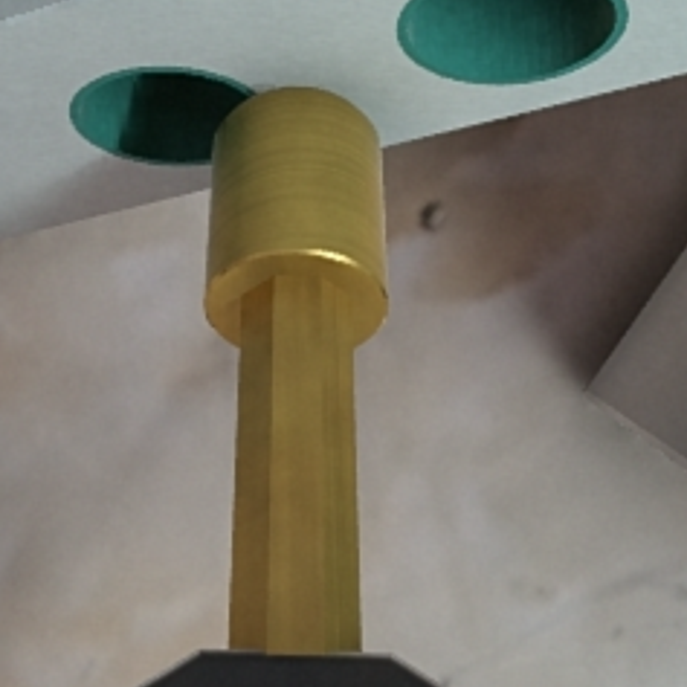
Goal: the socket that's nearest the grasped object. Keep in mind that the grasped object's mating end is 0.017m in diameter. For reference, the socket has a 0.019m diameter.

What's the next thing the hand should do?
Swing the grasped object's back end 15° away from the camera, pivoting on its leading end. Shift the grasped object 13.0 mm left and 0.9 mm away from the camera. Then guide it straight in.
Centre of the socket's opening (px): (171, 119)
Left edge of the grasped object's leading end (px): (217, 133)
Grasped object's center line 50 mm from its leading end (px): (294, 600)
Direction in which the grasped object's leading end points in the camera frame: [0.01, -0.72, 0.70]
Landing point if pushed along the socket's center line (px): (297, 119)
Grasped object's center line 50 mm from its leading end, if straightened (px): (292, 650)
